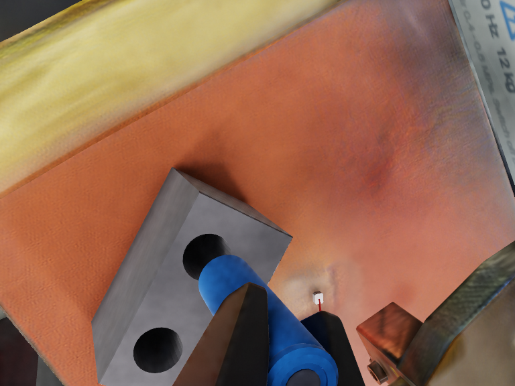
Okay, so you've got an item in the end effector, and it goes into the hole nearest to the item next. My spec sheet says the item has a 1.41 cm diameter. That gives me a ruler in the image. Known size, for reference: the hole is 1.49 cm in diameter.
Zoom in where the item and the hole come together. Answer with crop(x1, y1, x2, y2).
crop(150, 156, 380, 386)
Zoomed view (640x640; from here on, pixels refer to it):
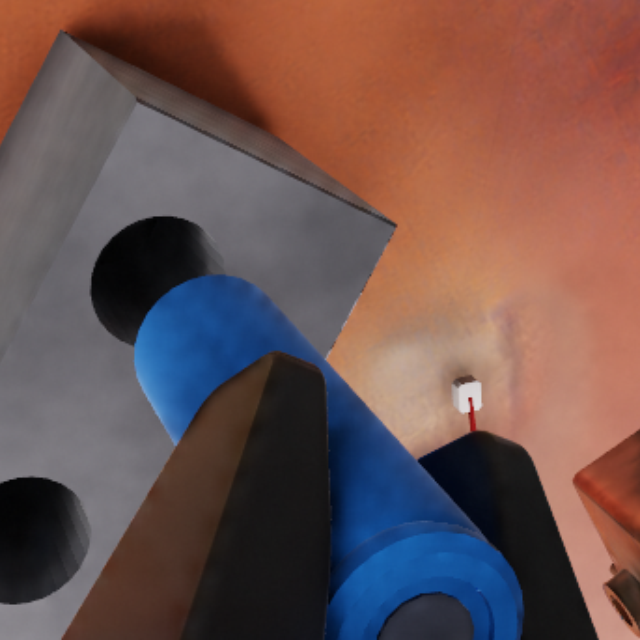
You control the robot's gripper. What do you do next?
Shift the item 2 mm right and 3 mm down in the image. Then guide it straight in.
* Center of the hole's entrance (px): [159, 282]
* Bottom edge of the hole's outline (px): [160, 348]
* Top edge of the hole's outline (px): [157, 216]
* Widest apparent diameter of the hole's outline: 140 px
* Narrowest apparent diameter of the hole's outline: 126 px
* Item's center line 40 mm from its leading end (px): [367, 563]
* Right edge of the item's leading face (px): [281, 335]
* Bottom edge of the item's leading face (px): [208, 416]
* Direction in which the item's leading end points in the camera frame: [-0.33, -0.23, 0.92]
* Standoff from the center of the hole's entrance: 26 mm
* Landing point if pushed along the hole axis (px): [142, 259]
